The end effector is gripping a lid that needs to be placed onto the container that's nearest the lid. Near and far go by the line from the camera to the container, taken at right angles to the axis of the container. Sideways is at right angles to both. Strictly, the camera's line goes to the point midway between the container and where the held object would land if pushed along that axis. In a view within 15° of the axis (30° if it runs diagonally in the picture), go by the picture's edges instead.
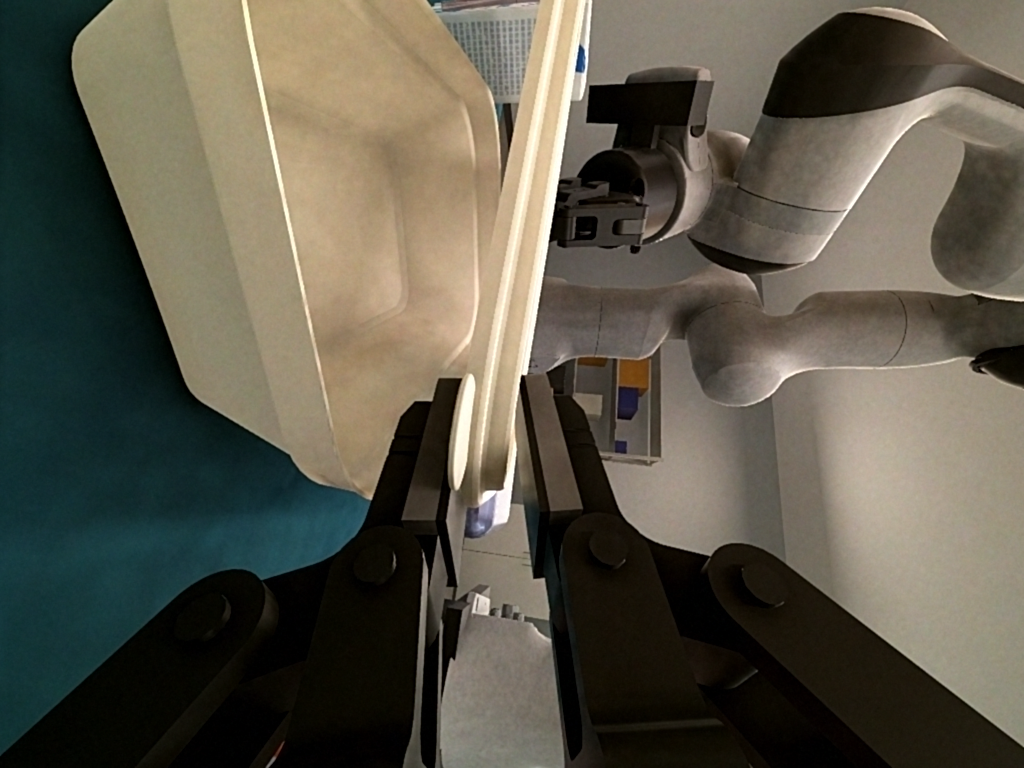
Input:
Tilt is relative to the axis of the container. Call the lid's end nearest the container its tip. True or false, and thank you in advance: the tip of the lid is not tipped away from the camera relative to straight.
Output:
True

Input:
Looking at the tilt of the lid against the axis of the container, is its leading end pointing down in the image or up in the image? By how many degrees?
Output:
Up, 6°

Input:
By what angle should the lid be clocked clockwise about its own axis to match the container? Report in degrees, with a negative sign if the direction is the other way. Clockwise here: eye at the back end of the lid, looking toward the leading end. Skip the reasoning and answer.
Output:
+50

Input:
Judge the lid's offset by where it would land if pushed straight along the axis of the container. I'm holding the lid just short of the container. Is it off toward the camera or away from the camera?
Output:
It's off toward the camera.

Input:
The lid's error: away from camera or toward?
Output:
Toward the camera.
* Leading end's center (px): (523, 238)
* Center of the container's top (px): (455, 245)
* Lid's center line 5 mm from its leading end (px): (536, 240)
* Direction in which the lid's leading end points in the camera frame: [-0.99, -0.16, 0.04]
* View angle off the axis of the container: 73°
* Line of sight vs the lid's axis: 86°
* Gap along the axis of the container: 28.4 mm
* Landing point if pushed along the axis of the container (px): (449, 236)
